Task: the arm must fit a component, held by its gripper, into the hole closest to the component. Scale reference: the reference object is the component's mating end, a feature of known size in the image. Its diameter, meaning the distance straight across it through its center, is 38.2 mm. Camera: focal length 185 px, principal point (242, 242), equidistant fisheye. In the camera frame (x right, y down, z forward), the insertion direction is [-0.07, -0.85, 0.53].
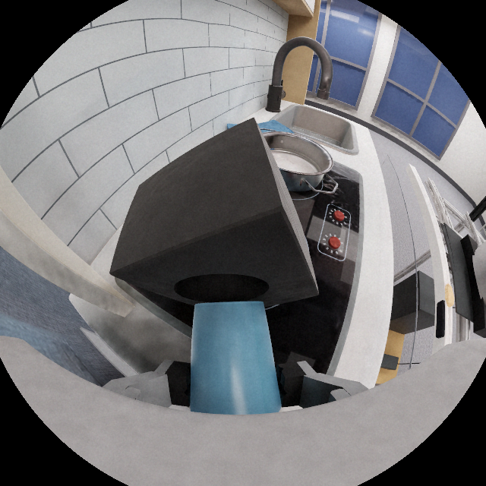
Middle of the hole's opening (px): (221, 291)
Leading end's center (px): (229, 304)
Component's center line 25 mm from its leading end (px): (232, 356)
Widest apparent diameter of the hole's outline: 95 px
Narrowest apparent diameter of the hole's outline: 29 px
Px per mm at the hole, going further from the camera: 0.7
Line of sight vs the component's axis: 87°
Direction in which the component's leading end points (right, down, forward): [-0.06, -0.93, 0.37]
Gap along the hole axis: 3 mm
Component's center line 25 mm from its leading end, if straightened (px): (231, 357)
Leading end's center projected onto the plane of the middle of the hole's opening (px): (228, 297)
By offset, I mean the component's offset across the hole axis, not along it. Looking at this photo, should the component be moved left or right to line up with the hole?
It should be moved left.
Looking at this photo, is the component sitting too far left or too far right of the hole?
It's sitting too far right.
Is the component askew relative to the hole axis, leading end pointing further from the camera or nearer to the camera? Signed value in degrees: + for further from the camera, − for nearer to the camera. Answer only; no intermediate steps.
-10
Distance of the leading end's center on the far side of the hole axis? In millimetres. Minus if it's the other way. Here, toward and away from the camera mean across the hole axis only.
9
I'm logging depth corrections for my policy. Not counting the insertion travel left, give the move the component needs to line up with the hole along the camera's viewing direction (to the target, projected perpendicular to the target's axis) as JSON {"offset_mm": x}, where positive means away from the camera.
{"offset_mm": -9}
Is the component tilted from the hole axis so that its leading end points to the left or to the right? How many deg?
0°
